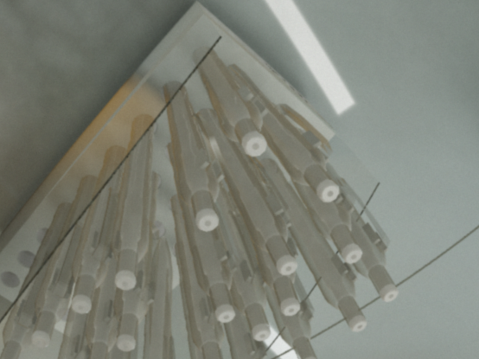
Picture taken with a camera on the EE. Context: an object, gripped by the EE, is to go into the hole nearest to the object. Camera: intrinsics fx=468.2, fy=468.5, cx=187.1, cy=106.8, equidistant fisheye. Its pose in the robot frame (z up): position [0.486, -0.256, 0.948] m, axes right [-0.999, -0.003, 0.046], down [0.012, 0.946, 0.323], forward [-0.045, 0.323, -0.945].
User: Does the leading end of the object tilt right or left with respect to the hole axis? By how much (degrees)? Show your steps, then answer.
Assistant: Leading end at (163, 236)
50 mm back along its center line: (156, 335)
If it were straight, that would be at (163, 320)
The difference has a component of 6.8 px left
At about 3.0 px/mm, that's 6.8 / 3.0 = 2.3 mm
Its back end leans asin(2.3 / 50) = 3° that way, so its leading end points right
So: Right, 3°
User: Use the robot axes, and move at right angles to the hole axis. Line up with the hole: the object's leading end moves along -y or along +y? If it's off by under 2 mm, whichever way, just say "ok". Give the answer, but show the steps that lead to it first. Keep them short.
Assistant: Move right ≈ -4.1 mm, along [-1.00, 0.04, 0.00]
Move to the far side ≈ 4.4 mm, along [0.04, 1.00, 0.00]
y: -4.1 × 0.04 + 4.4 × 1.0 = 4.2 mm
So: +y
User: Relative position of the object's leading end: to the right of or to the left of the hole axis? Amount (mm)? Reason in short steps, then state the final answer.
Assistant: Leading end at (163, 236), hole at (153, 230)
Gap along the axis ≈ 11.0 mm
Pushed straight in, it lands at (163, 222)
Its miss has a component of 9.3 px right
Scale that way ≈ 2.28 px/mm
Offset = 9.3 / 2.28 = 4.1 mm
So: Right, 4.1 mm
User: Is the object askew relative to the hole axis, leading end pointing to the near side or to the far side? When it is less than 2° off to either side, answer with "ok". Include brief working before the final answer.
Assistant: Leading end at (163, 236)
50 mm back along its center line: (156, 335)
If it were straight, that would be at (163, 320)
The difference has a component of 16.3 px to the far side
At about 2.01 px/mm, that's 16.3 / 2.01 = 8.1 mm
Its back end leans asin(8.1 / 50) = 9° that way, so its leading end points to the near side
So: Near side
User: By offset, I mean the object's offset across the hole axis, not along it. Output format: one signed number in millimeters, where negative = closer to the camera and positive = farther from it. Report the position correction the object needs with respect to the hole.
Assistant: 4.4
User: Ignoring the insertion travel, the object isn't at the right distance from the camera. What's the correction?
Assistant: Move it farther from the camera.
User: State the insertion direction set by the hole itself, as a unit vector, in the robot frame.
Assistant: [0.00, 0.00, -1.00]
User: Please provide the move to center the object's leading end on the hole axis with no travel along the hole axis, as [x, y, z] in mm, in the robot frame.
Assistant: [4.2, 4.2, 0.0]
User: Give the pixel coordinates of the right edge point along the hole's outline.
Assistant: (164, 230)
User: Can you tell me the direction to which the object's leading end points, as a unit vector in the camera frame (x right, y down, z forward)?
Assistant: [0.01, -0.47, 0.88]
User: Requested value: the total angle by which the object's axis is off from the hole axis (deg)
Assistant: 10°
